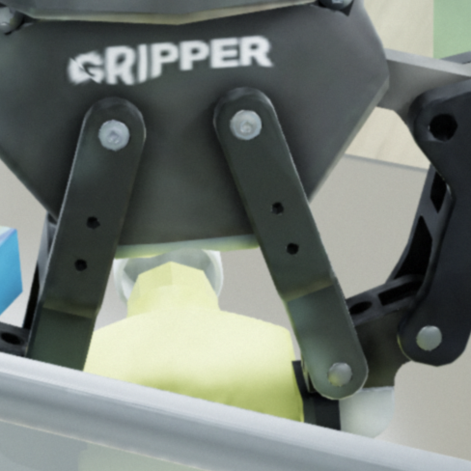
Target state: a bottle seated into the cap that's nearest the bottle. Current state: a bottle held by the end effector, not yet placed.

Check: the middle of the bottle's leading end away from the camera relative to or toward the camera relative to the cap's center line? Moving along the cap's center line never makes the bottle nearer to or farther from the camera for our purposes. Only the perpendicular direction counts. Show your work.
Leading end at (172, 299), cap at (168, 279)
Gap along the axis ≈ 6.7 mm
Pushed straight in, it lands at (170, 285)
Its miss has a component of 5.7 px away from the camera
Scale that way ≈ 3.46 px/mm
Offset = 5.7 / 3.46 = 1.6 mm
Final answer: away
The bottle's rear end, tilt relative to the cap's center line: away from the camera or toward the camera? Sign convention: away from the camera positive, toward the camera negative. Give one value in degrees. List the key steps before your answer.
If it were straight, the bottle would be seen about 32° from end-on
It's seen about 32° from end-on
Its rear end leans 32 - 32 = 0°
Final answer: 0
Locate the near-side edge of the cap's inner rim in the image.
(163, 238)
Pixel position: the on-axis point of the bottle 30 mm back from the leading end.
(179, 368)
